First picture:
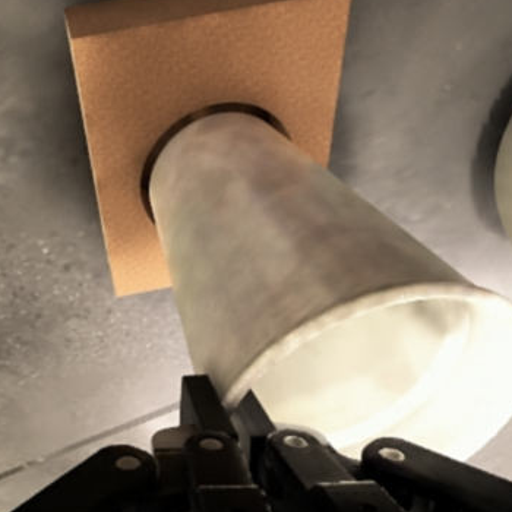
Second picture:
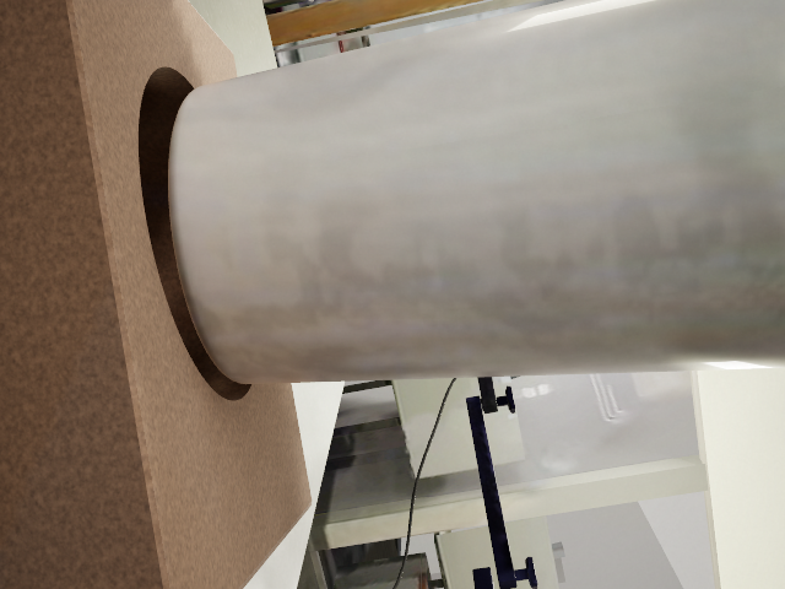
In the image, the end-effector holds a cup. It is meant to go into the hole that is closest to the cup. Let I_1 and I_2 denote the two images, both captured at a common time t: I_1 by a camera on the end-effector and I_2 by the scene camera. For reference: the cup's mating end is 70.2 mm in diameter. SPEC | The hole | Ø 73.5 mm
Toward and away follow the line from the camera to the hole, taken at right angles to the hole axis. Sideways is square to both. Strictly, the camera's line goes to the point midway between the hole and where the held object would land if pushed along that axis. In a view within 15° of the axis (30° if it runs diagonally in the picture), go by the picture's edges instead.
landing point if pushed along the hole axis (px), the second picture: [211, 239]
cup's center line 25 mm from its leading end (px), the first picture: [234, 206]

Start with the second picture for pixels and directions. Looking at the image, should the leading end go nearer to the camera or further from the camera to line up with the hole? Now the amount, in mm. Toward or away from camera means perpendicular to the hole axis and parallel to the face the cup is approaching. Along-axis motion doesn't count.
0.6 mm nearer
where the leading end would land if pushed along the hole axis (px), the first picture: [216, 177]
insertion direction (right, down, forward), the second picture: [-0.98, 0.18, 0.08]
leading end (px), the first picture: [217, 180]
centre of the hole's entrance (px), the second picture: [209, 235]
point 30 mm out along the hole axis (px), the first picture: [236, 215]
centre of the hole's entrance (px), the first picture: [217, 179]
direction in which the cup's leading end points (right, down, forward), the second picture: [-0.99, 0.12, 0.11]

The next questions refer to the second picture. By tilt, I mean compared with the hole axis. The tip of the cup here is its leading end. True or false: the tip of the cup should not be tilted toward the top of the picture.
True
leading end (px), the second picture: [222, 237]

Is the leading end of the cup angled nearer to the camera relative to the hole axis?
no

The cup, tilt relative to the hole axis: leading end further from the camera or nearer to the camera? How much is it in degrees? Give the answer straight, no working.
2° further
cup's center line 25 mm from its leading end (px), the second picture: [332, 223]

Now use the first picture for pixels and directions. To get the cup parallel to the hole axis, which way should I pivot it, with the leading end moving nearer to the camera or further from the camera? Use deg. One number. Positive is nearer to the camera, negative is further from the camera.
3

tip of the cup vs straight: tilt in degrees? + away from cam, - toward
+3°
